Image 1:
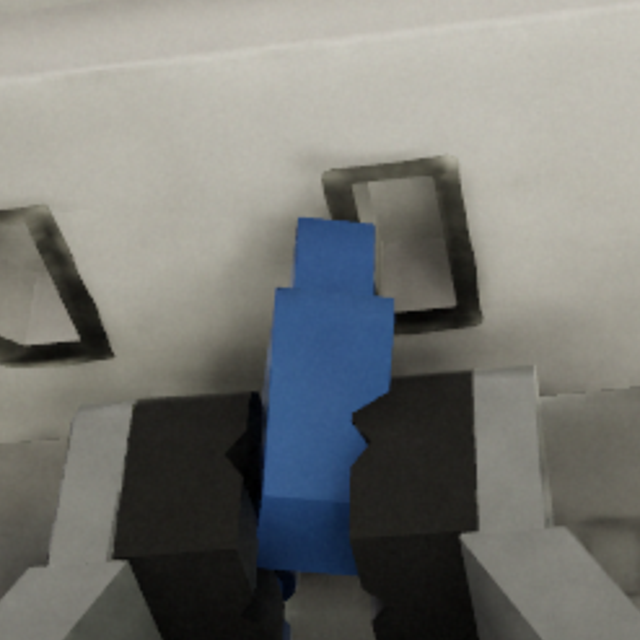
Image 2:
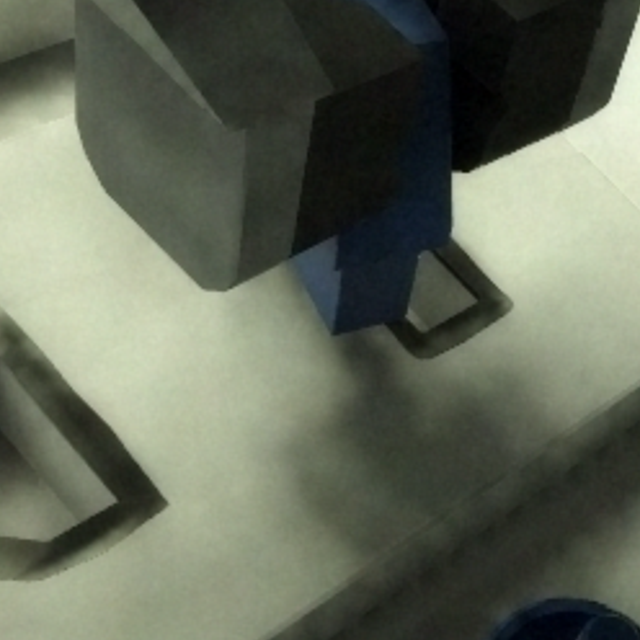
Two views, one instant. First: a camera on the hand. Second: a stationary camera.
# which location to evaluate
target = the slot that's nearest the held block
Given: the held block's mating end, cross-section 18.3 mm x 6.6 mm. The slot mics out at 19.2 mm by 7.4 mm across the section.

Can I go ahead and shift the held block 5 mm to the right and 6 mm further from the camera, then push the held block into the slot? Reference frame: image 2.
Not yet. Tilt the held block's rear end 3° to the right and 3° nearer to the camera, pivoting on its leading end. Twist it 16° anticlockwise, as seen from its rear end. Then make that move, and push it straight in.
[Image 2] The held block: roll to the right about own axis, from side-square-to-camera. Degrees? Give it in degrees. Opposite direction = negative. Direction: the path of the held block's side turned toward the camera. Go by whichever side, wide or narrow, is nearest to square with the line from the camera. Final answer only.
29
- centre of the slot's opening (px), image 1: (406, 251)
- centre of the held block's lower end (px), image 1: (325, 293)
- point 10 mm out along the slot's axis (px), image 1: (407, 339)
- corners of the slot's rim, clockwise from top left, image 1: (348, 183), (433, 174), (459, 312), (381, 320)
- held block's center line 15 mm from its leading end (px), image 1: (319, 425)
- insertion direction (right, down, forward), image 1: [0.01, -0.75, 0.66]
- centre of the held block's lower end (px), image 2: (325, 249)
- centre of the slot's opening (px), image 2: (383, 244)
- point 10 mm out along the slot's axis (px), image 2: (405, 169)
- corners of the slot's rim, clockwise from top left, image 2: (282, 189), (347, 159), (484, 299), (421, 335)
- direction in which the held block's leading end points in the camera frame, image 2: [-0.29, 0.65, 0.70]
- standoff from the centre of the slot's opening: 4 mm
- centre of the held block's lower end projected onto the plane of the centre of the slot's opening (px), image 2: (318, 278)
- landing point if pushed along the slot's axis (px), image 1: (326, 259)
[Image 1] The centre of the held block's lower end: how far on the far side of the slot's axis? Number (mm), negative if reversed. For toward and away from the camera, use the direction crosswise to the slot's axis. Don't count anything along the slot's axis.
1
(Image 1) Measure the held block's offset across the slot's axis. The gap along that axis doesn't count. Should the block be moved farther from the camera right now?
No
